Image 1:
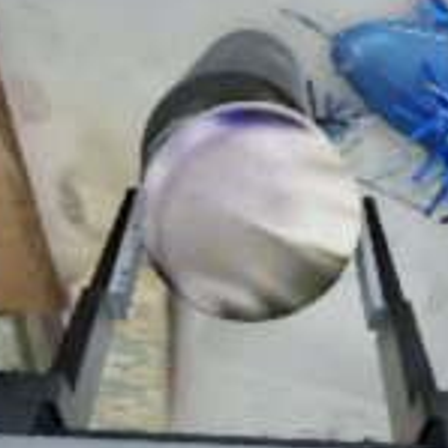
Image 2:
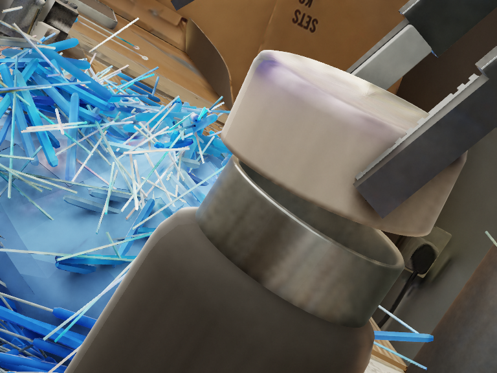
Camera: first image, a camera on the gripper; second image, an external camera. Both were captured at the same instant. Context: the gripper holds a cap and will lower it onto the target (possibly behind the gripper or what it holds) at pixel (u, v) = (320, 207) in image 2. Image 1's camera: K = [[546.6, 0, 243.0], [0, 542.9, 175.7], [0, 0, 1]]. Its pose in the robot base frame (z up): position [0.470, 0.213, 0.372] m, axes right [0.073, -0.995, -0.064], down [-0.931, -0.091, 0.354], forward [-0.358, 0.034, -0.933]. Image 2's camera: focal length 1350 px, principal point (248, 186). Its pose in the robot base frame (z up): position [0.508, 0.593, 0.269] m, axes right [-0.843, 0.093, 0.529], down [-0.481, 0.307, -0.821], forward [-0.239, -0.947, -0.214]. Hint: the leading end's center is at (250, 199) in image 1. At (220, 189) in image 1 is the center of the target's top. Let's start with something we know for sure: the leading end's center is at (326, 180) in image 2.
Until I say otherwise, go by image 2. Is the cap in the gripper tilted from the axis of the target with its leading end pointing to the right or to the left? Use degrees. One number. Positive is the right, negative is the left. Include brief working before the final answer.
Leading end at (326, 180)
20 mm back along its center line: (354, 119)
If it were straight, that would be at (363, 124)
The difference has a component of 9.3 px to the left
At about 3.43 px/mm, that's 9.3 / 3.43 = 2.7 mm
Its tail end leans asin(2.7 / 20) = 8° that way, so its leading end points to the right
=> 8
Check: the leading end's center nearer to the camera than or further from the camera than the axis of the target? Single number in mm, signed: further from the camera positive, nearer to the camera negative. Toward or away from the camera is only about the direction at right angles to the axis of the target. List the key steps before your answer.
Image 2: leading end at (326, 180), target at (320, 207)
Image 1: leading end at (250, 199), target at (220, 189)
Let g be the gap along the axis, d the offset away from image 2's camera, and s the offset to the right in image 2
s ≈ -3.0 mm
In image 2 it looks 7.6 mm out along the axis: 0.98 g + 0.2 d = 7.6
In image 1 it looks 10.9 mm across the axis (right is positive): 0.99 d - 0.11 s = 10.9
Solving: g = 5.6 mm, d = 10.7 mm
=> 10.7
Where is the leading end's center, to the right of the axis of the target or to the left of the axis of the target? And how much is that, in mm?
Left, 3.0 mm
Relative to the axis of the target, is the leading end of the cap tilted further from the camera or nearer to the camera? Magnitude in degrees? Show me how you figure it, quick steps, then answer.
If it were straight, the cap would be seen about 80° from end-on
It's seen about 78° from end-on
Its tail end leans 80 - 78 = 2° nearer to the camera, so its leading end points further from the camera
=> Further, 2 degrees
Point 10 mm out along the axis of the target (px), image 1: (217, 200)
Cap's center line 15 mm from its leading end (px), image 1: (249, 211)
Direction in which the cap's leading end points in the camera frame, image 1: [0.05, -0.22, 0.97]
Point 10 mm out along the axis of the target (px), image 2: (339, 179)
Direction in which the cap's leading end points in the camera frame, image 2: [-0.40, 0.88, 0.24]
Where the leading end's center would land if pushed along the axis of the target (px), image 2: (315, 196)
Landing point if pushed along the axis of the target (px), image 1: (251, 192)
